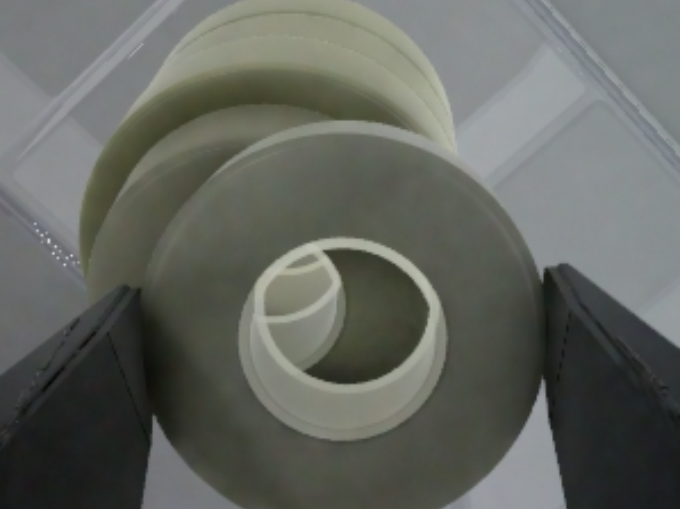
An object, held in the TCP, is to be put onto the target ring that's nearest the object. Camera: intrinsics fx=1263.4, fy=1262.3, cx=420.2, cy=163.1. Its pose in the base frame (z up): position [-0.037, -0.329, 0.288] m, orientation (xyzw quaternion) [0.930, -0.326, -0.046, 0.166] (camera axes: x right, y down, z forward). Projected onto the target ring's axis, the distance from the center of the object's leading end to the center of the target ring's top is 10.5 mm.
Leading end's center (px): (347, 303)
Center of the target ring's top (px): (258, 304)
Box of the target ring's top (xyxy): [85, 142, 430, 452]
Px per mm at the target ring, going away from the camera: 6.6
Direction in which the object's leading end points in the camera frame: [-0.03, -0.13, 0.99]
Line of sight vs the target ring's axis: 27°
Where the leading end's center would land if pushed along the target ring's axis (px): (349, 269)
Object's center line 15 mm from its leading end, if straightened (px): (343, 359)
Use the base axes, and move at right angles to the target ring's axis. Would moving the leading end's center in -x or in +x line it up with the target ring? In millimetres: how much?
-x, 13 mm
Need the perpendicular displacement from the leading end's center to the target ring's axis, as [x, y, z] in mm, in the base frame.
[-13.1, 3.7, 0.0]
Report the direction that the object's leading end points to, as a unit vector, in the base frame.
[-0.14, -0.17, -0.98]
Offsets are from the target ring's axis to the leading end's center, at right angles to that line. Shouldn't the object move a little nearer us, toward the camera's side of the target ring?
No
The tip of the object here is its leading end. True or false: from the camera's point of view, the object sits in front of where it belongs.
True
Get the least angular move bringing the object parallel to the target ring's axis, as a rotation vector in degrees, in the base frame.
[10, -8, 0]
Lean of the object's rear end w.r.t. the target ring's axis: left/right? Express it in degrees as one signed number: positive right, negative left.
-2
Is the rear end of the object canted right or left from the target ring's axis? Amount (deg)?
Left, 2°
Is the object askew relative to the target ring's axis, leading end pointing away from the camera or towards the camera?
Away
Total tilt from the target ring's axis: 12°
